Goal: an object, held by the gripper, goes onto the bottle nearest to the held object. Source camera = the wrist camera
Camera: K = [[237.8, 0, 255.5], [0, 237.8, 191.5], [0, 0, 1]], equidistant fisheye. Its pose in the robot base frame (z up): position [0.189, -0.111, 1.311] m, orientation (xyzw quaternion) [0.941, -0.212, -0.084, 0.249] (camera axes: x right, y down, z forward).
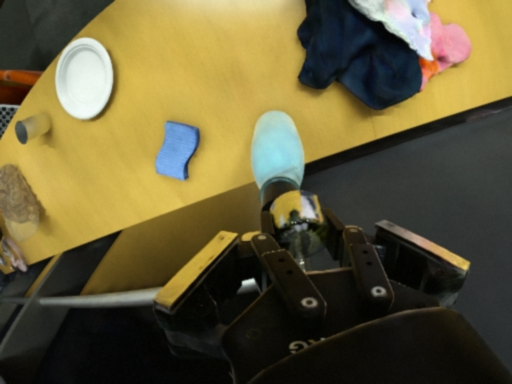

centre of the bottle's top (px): (281, 215)
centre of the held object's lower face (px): (296, 211)
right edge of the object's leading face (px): (322, 207)
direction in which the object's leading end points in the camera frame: [0.00, -0.60, 0.80]
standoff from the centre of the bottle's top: 10.0 mm
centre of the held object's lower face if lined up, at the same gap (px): (282, 223)
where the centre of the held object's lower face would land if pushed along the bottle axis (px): (294, 203)
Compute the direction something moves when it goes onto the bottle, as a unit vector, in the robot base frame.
[0.00, 0.00, -1.00]
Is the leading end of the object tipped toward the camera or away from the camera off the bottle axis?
toward
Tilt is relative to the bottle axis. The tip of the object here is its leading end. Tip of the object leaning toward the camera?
Yes
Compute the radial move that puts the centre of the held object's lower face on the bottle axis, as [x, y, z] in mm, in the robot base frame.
[-13.8, -6.2, 0.0]
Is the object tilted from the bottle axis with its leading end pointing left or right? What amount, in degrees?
2.0 degrees left
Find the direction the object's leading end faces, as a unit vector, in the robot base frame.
[0.00, 0.13, -0.99]
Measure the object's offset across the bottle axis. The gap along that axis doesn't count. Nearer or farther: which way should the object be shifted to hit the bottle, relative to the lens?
Farther
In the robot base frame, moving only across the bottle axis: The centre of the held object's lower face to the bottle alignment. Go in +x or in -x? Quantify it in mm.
13.8 mm -x
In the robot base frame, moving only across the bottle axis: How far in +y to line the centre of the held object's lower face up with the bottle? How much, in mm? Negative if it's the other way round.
-6.2
